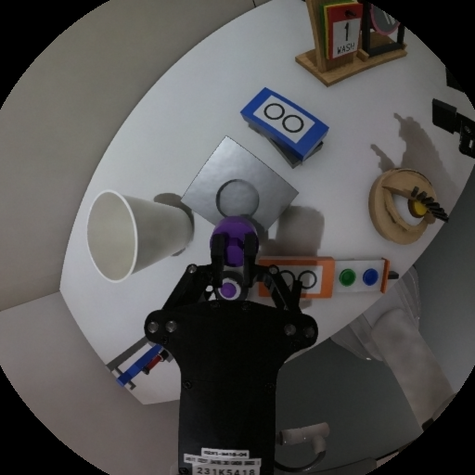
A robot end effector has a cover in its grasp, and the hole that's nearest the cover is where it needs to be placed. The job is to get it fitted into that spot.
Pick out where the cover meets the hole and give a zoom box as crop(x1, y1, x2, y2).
crop(150, 150, 320, 320)
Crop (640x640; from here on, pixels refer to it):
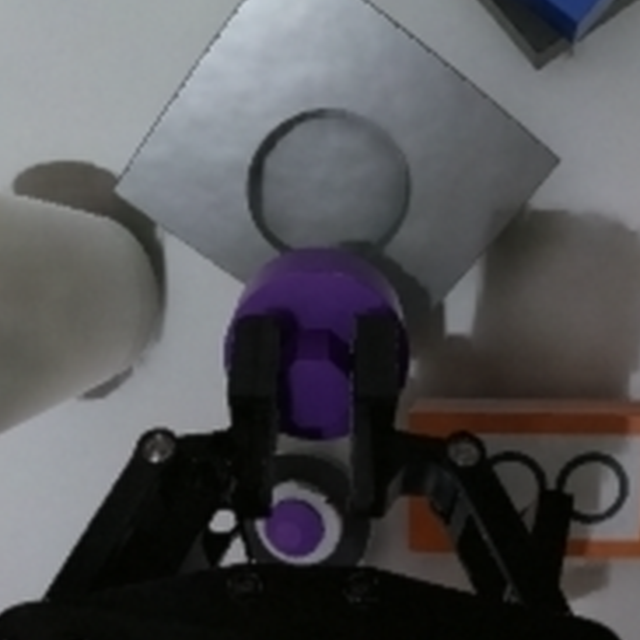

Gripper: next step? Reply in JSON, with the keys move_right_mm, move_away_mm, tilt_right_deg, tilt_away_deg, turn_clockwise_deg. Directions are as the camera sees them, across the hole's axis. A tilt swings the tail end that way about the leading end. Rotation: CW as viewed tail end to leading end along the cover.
{"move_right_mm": -0.3, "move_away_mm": -26.2, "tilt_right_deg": 0, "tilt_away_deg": 1, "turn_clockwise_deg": 0}
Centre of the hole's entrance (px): (328, 190)
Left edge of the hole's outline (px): (246, 184)
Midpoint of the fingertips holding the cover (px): (315, 347)
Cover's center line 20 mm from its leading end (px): (316, 365)
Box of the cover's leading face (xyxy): [235, 246, 402, 401]

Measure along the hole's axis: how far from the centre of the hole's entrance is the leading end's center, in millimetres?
Hard to tell when looking along the axis: roughly 19 to 38 mm. A look from the side would settle it.
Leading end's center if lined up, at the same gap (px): (326, 214)
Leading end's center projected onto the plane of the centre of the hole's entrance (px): (321, 289)
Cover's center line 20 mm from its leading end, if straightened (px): (315, 366)
